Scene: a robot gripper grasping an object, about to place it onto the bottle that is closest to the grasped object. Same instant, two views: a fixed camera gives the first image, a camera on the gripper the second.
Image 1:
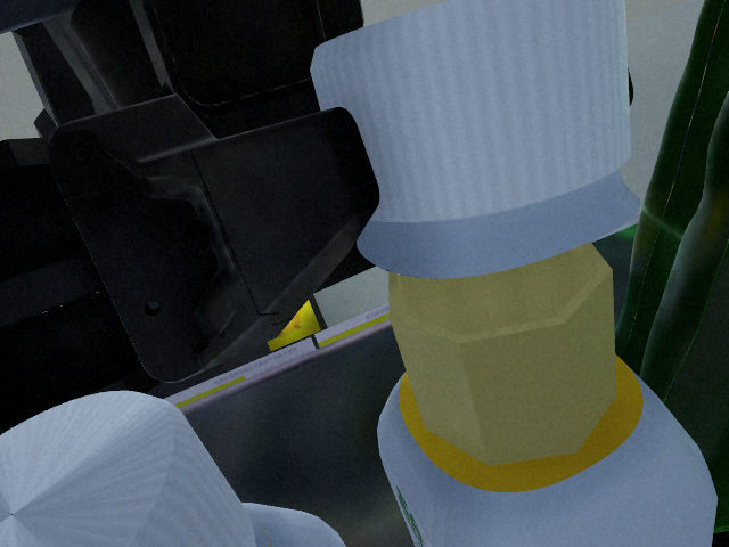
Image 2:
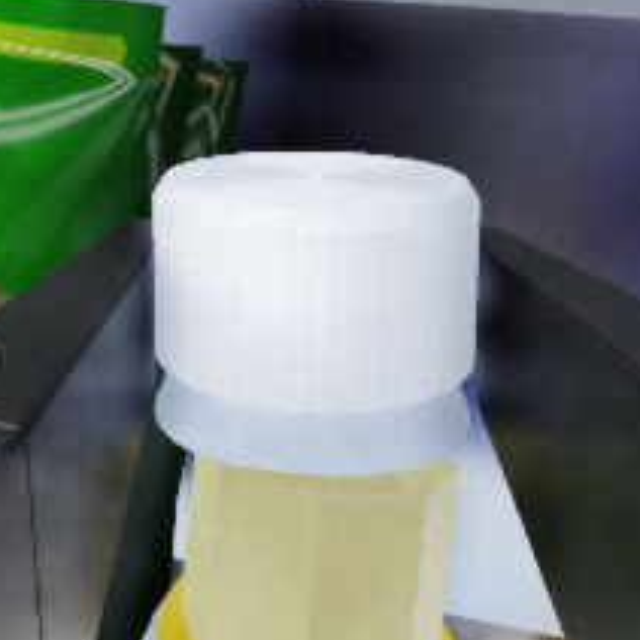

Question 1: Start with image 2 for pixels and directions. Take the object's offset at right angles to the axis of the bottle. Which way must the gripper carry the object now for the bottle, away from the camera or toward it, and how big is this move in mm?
Away from the camera, 2.7 mm.

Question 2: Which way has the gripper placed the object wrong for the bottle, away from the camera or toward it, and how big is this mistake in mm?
Toward the camera, 2.7 mm.

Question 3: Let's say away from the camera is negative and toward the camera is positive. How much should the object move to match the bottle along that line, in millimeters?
-2.7 mm

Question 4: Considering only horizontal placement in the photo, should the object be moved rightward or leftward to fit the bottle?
It should be moved rightward.

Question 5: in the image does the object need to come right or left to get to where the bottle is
right

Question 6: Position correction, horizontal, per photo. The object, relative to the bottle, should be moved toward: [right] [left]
Right

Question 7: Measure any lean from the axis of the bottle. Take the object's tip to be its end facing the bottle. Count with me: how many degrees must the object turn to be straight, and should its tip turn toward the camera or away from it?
7 degrees, toward the camera.

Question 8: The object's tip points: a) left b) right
b
